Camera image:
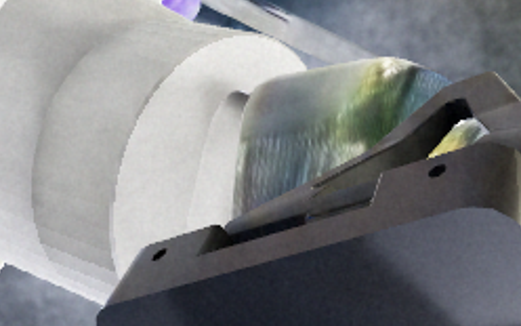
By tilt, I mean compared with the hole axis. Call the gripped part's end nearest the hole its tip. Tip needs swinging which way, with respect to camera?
Toward the camera.

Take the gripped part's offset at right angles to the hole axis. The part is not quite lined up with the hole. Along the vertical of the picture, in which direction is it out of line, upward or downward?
Upward

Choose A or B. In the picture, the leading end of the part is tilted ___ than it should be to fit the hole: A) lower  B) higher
A

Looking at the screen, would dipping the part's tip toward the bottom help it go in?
No

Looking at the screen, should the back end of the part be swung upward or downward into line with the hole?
downward
